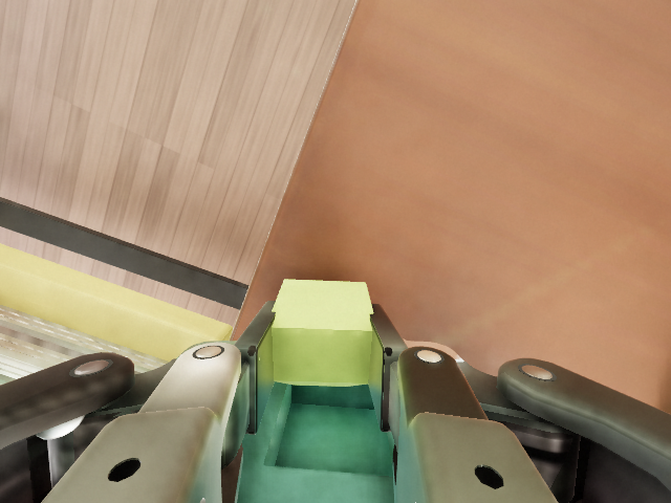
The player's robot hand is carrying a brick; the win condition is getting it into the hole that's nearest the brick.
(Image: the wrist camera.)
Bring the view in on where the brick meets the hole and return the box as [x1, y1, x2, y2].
[190, 233, 460, 503]
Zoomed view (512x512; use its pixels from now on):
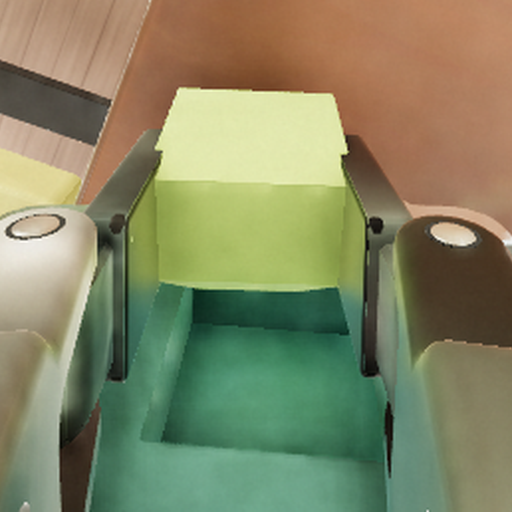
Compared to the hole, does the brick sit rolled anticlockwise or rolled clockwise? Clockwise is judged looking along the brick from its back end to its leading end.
anticlockwise
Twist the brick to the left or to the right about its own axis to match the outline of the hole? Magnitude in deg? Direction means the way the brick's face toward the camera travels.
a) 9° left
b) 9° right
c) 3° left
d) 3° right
c
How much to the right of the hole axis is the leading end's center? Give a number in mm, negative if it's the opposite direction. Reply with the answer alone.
-6.1
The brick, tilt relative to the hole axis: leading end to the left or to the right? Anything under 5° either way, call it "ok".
ok
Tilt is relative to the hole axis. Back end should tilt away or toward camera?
away
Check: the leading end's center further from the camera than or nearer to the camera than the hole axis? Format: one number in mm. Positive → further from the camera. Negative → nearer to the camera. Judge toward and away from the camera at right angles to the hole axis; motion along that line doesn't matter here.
17.9
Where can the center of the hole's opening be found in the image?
(278, 342)
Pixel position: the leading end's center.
(250, 237)
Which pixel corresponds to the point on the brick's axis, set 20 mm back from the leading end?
(253, 147)
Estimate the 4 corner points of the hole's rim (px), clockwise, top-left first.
(192, 262), (373, 275), (410, 464), (138, 441)
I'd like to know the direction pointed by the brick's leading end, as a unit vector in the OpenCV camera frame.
[-0.05, 0.94, 0.33]
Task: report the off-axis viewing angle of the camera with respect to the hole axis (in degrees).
46°
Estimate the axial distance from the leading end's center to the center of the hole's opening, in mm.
6.5 mm
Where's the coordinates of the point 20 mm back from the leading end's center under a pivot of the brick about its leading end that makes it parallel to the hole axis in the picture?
(254, 142)
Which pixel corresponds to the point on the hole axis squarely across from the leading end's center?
(280, 308)
